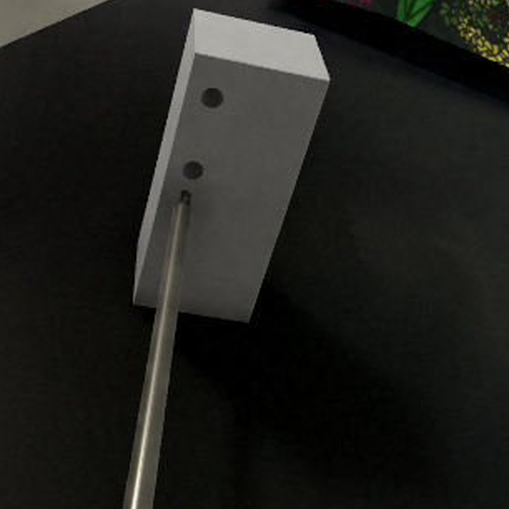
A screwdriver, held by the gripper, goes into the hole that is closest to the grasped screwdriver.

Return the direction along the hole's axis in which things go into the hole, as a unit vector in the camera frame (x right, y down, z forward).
[-0.05, -0.49, 0.87]
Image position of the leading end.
(185, 190)
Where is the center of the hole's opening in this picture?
(193, 170)
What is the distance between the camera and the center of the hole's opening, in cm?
26.6 cm
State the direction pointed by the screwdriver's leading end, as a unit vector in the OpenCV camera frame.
[0.02, -0.41, 0.91]
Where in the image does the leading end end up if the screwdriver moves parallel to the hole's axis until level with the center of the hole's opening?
(185, 187)
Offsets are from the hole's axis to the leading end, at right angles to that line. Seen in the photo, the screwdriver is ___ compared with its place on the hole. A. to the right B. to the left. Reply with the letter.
B
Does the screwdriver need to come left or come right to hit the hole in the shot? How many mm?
Right, 2.6 mm
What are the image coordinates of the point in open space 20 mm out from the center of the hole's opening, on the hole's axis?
(193, 205)
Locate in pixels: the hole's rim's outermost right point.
(203, 170)
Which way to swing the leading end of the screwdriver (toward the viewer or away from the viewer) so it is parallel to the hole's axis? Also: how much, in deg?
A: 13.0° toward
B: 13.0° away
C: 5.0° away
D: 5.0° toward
D
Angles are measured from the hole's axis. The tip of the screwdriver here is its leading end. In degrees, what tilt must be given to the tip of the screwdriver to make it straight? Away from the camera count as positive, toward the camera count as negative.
-5.0°
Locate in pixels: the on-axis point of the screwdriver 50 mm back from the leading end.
(171, 277)
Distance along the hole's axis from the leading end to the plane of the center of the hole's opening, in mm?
2.2 mm
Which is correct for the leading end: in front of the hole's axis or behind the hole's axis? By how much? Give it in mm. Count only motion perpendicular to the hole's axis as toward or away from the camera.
behind, 6.3 mm
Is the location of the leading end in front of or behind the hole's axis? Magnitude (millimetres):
behind, 6.3 mm
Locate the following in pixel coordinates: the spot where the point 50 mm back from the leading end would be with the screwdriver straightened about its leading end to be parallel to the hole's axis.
(185, 291)
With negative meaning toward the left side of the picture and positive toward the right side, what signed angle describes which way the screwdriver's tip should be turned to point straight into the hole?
-4.2°
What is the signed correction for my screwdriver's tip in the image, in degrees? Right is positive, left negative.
-4.2°
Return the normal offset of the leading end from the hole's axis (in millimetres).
6.8 mm
